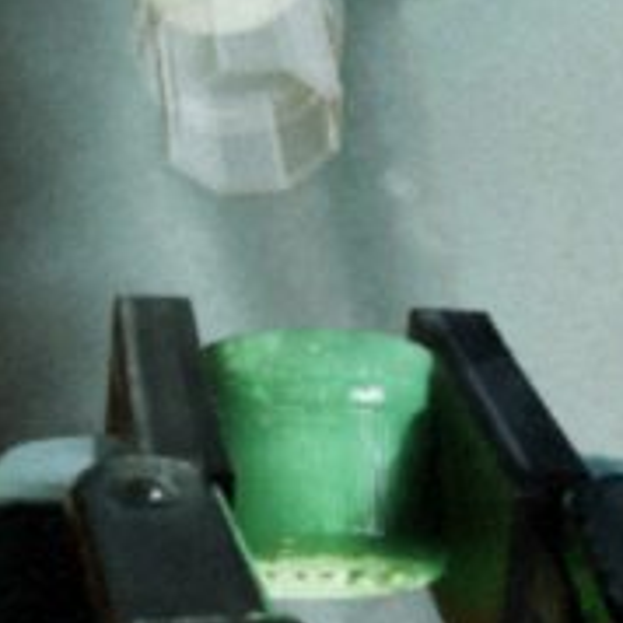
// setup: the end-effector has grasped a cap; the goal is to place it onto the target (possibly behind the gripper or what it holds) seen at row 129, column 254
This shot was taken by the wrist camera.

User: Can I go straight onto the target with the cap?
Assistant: No. Tilt the cap's rear end 7° right and 23° to the near side, pivoting on its leading end. Then push it straight on.
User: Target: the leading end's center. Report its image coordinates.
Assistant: [302, 367]
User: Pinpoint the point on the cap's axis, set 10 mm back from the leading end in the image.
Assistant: [309, 471]
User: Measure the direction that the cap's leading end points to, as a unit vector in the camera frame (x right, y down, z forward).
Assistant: [0.01, -0.90, 0.44]
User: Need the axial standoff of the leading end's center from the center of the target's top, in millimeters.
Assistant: 34.3
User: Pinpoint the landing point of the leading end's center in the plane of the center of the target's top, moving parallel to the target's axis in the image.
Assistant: [258, 129]
